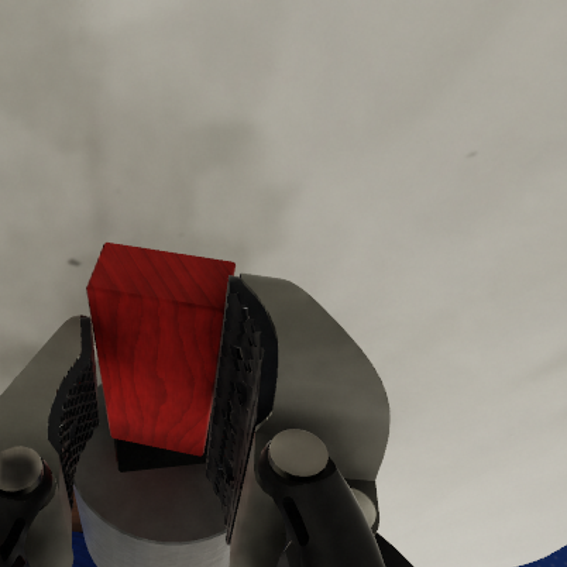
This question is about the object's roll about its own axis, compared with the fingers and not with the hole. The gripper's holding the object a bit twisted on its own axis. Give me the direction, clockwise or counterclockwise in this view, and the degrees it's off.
Clockwise, 12°

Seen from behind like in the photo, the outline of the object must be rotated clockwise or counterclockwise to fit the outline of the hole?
counterclockwise

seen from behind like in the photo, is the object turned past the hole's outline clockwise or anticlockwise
clockwise

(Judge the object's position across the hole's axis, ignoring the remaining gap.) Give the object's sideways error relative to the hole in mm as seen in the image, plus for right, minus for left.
-3.8 mm
